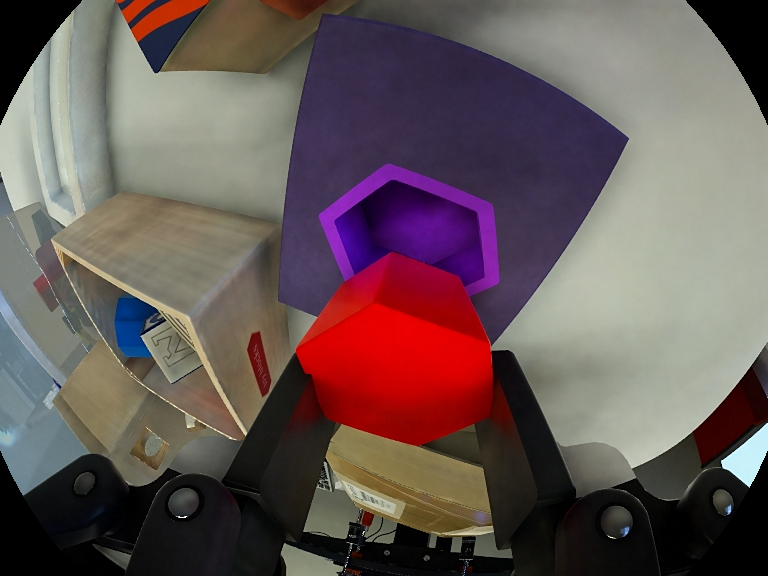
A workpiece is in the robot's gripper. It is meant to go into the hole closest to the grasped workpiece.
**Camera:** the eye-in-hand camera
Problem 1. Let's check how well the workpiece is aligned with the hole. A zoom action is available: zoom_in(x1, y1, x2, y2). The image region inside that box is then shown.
zoom_in(220, 60, 690, 530)
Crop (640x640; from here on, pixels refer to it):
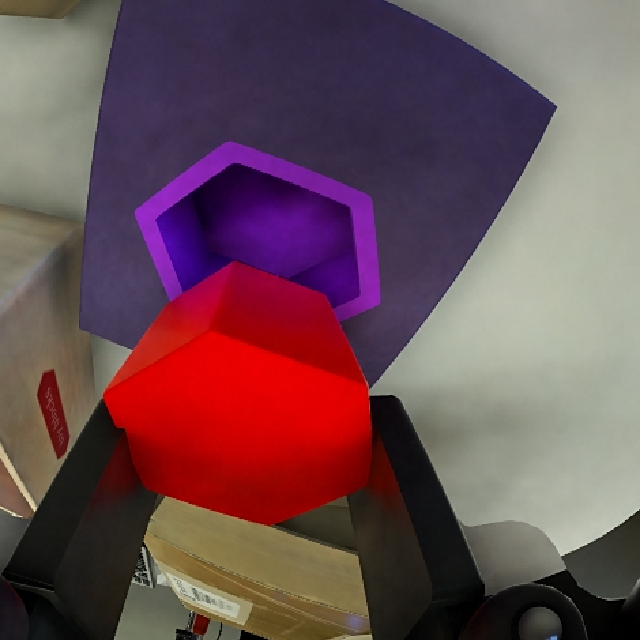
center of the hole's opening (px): (260, 256)
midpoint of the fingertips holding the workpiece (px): (253, 444)
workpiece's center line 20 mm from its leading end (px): (250, 378)
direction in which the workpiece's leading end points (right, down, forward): [0.10, -0.33, 0.94]
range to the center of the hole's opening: 8.3 cm
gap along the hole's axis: 0.54 cm
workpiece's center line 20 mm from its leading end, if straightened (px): (237, 403)
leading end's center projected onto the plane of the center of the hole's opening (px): (256, 320)
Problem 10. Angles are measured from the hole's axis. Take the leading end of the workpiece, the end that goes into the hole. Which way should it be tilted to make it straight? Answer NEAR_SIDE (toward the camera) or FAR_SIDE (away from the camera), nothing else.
NEAR_SIDE
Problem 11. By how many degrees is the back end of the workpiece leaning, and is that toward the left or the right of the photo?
3°, toward the right.
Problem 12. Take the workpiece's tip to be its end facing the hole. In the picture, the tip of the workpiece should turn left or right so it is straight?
right
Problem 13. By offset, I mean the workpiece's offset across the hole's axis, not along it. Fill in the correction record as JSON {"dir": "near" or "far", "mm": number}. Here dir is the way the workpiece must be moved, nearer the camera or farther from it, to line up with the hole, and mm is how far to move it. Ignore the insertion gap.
{"dir": "near", "mm": 17.3}
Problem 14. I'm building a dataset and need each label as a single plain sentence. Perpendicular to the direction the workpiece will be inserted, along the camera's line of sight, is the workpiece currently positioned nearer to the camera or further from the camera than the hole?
It is positioned further from the camera.
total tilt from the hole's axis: 19°
